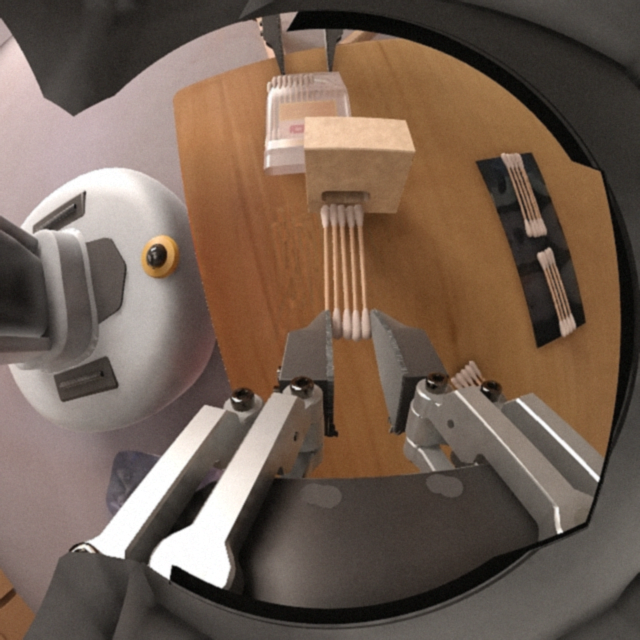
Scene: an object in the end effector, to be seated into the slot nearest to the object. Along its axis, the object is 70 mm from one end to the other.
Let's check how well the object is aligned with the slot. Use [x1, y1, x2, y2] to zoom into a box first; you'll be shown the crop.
[250, 110, 460, 320]
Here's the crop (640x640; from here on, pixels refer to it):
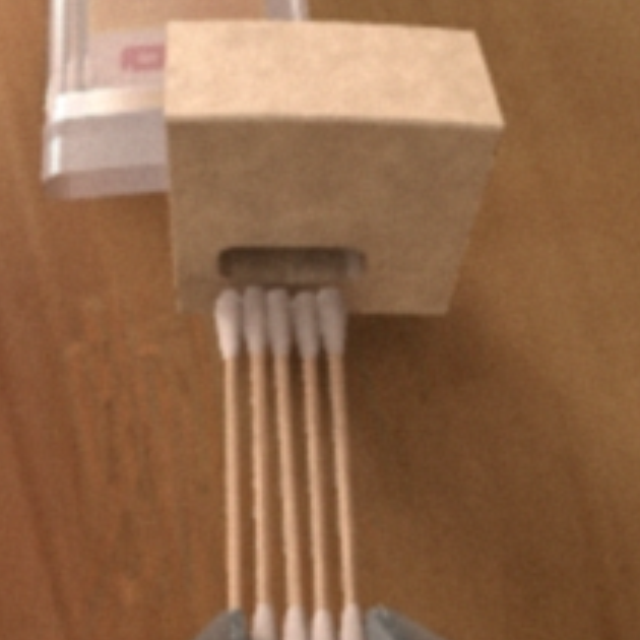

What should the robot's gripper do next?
Shift the object 2.0 mm right and 5.0 mm towards the camera. Then slide it straight in.
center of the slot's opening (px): (291, 265)
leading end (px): (281, 289)
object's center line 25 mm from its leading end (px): (287, 417)
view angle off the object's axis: 52 degrees
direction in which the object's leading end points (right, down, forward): [-0.01, -0.96, 0.30]
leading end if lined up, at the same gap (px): (292, 270)
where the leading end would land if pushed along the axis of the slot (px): (280, 285)
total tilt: 1 degree
